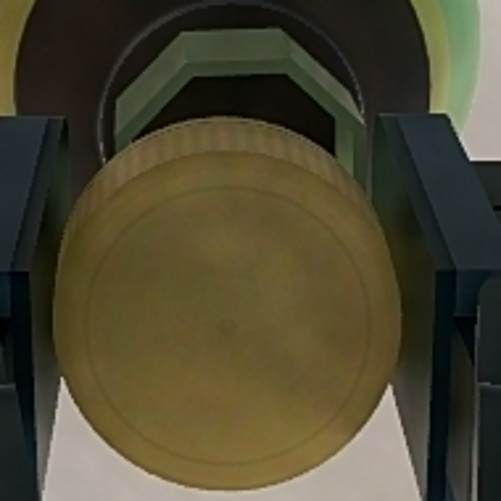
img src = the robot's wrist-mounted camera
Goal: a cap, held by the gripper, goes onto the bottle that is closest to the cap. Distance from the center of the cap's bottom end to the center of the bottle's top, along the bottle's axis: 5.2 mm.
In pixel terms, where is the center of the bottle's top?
(241, 180)

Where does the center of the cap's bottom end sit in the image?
(222, 278)

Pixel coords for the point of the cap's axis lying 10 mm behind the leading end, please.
(226, 306)

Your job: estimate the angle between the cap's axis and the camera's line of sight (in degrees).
15

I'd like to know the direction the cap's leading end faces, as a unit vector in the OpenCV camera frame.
[0.02, -0.10, 0.99]

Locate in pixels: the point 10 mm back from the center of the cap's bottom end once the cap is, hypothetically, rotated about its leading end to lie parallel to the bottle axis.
(228, 320)

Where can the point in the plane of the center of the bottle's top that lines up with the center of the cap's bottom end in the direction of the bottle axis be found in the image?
(220, 258)

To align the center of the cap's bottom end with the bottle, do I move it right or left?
right

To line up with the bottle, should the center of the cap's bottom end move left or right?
right

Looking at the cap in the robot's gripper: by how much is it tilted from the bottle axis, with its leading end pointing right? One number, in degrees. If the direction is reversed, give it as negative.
0

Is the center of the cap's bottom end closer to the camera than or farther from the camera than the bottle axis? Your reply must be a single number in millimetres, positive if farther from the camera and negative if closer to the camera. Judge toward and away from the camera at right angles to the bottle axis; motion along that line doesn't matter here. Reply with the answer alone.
8

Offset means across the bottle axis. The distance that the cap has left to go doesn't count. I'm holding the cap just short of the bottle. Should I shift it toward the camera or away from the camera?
I should shift it toward the camera.

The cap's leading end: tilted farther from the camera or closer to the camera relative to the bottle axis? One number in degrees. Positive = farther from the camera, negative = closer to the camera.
8

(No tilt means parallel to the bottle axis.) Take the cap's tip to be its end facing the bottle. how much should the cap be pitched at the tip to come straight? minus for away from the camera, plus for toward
+8°

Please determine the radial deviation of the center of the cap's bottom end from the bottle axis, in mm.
8
